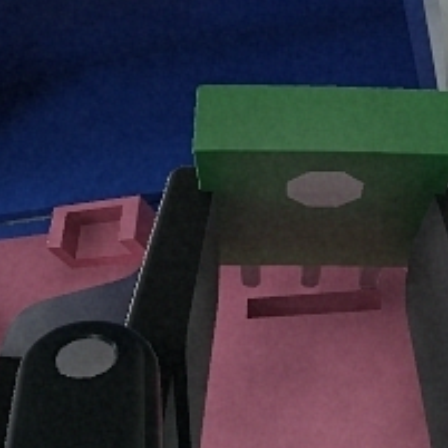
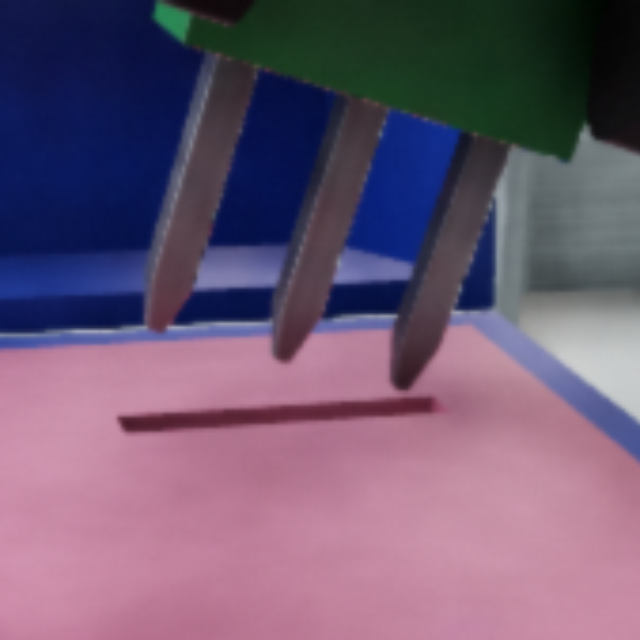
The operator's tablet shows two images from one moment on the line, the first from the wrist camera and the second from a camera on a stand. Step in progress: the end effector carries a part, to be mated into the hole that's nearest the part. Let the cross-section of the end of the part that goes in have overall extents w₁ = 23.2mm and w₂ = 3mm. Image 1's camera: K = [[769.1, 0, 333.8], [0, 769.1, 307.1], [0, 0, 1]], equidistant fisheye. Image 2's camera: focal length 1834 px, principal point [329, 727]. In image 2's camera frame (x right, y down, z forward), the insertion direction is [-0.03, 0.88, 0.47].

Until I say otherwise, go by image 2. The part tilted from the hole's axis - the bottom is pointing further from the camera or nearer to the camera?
nearer

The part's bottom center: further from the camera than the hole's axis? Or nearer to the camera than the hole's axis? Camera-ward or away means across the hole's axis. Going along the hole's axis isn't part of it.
further

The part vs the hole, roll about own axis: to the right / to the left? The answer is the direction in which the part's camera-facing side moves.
right

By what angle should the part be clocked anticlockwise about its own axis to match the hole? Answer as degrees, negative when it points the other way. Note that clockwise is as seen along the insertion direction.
-2

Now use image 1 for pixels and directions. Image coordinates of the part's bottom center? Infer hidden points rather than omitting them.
[308, 285]

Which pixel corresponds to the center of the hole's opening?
[312, 304]

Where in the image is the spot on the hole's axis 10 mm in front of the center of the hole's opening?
[298, 282]

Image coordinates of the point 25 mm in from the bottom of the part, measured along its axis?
[315, 225]

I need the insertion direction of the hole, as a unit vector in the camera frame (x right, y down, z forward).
[0.22, 0.35, 0.91]

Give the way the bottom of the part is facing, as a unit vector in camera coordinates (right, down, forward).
[-0.07, 0.32, 0.94]

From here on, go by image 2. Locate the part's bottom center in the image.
[279, 360]

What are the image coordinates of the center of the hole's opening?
[285, 414]

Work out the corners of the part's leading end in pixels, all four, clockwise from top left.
[140, 323], [404, 386], [412, 395], [145, 331]

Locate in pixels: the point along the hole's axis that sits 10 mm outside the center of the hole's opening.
[287, 281]

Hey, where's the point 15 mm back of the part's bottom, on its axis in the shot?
[343, 163]

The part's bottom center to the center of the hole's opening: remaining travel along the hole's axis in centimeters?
0.3 cm

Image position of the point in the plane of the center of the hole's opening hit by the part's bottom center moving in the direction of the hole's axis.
[279, 405]

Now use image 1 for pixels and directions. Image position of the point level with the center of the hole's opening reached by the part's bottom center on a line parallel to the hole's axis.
[313, 292]

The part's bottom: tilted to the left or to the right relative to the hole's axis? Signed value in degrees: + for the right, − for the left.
-17

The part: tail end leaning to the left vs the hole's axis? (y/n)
no
